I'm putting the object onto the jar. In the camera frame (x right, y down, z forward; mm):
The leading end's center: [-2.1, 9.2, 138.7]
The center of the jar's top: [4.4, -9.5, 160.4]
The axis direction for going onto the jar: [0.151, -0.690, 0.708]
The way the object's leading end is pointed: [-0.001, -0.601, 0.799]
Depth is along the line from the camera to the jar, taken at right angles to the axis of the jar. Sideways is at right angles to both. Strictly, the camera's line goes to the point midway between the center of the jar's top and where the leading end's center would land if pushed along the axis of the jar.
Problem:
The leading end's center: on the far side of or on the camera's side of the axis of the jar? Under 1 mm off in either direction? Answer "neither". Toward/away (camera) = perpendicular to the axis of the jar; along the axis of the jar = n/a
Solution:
camera's side
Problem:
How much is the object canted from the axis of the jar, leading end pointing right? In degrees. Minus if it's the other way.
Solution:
-8
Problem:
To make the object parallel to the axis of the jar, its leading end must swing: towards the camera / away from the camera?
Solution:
towards
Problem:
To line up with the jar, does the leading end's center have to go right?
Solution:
yes
